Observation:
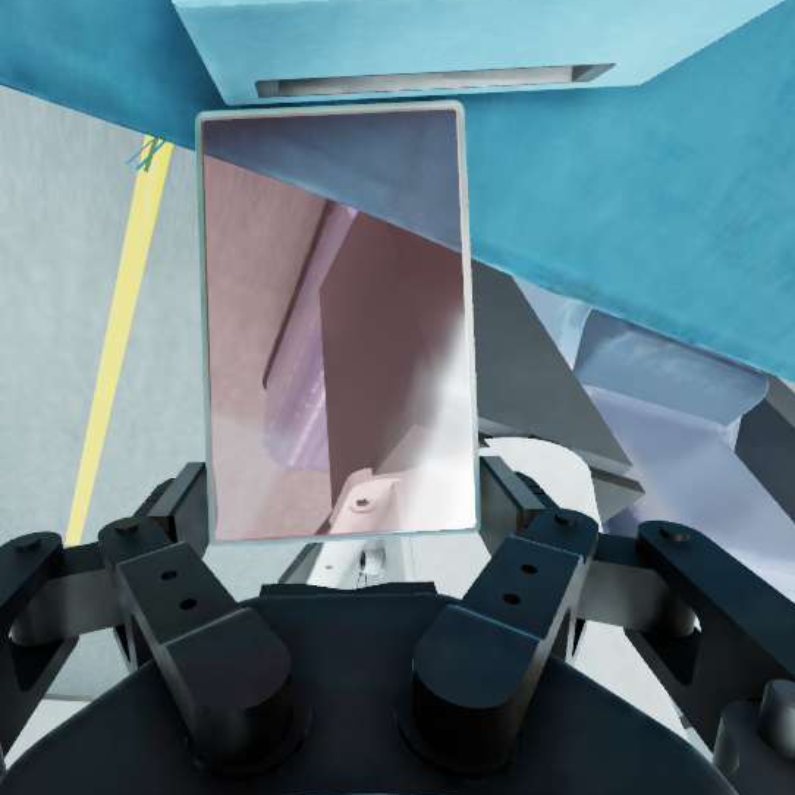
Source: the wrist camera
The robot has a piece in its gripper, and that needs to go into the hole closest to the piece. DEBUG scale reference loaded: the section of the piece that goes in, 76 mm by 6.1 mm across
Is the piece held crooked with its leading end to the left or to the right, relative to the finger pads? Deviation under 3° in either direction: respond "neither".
neither
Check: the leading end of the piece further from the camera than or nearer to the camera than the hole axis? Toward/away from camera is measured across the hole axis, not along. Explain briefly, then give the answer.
Leading end at (327, 108), hole at (431, 81)
Gap along the axis ≈ 2.0 mm
Pushed straight in, it lands at (327, 100)
Its miss has a component of 9.2 px further from the camera
Scale that way ≈ 1.32 px/mm
Offset = 9.2 / 1.32 = 7.0 mm
Answer: Further
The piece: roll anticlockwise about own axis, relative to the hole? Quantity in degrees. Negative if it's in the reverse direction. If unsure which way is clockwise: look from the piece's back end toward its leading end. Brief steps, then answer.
Across its leading end, its midline runs from (198, 115) to (458, 102)
Matched to the hole, that would run from (196, 113) to (457, 104)
So it's rolled about 2° anticlockwise
Answer: 2
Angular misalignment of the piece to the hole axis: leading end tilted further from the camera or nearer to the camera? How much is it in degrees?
11° further
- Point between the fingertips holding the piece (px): (343, 483)
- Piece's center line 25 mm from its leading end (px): (331, 198)
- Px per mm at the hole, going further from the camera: 1.5
